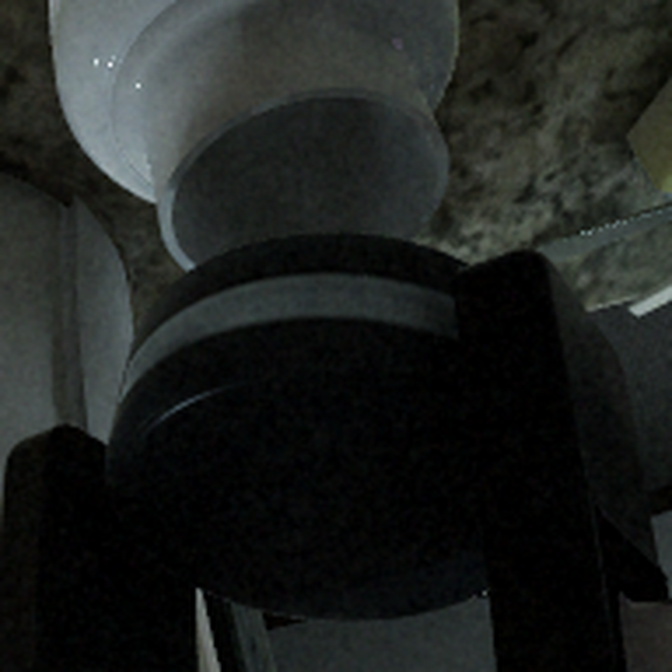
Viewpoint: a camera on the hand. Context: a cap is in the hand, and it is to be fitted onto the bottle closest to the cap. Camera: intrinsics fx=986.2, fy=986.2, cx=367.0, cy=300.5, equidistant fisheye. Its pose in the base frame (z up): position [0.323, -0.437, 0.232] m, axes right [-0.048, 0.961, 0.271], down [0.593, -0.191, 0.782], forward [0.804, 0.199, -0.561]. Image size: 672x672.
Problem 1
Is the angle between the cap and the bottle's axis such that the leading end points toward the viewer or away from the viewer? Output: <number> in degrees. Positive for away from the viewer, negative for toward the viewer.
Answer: 14.0
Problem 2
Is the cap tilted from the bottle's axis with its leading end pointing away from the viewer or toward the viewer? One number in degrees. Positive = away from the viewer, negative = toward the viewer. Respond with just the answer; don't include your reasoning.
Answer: 14.0
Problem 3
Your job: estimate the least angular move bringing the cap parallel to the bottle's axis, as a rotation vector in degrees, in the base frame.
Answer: [-17, 11, 0]
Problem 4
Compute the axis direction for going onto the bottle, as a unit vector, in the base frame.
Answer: [0.00, 0.00, -1.00]
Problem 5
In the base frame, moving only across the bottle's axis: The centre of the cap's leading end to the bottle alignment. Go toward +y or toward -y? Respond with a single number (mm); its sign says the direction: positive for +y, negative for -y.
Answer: 2
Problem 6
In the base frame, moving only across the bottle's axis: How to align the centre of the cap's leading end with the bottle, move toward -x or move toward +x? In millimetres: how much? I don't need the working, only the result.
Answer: 2 mm -x
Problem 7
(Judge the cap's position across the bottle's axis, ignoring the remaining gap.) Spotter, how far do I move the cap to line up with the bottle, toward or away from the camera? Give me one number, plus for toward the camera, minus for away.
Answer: +2 mm
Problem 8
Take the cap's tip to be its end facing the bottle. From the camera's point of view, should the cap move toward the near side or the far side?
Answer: Toward the near side.
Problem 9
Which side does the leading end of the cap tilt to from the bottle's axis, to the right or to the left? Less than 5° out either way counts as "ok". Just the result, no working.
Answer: right
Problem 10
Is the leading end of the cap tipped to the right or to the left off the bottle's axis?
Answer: right
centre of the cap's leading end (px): (341, 394)
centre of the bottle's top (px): (308, 201)
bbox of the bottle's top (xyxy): [160, 88, 449, 295]
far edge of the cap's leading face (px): (369, 515)
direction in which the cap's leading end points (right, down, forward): [0.02, -0.68, 0.73]
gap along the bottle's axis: 23 mm
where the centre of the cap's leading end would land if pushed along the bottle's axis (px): (287, 218)
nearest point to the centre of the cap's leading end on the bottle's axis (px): (365, 377)
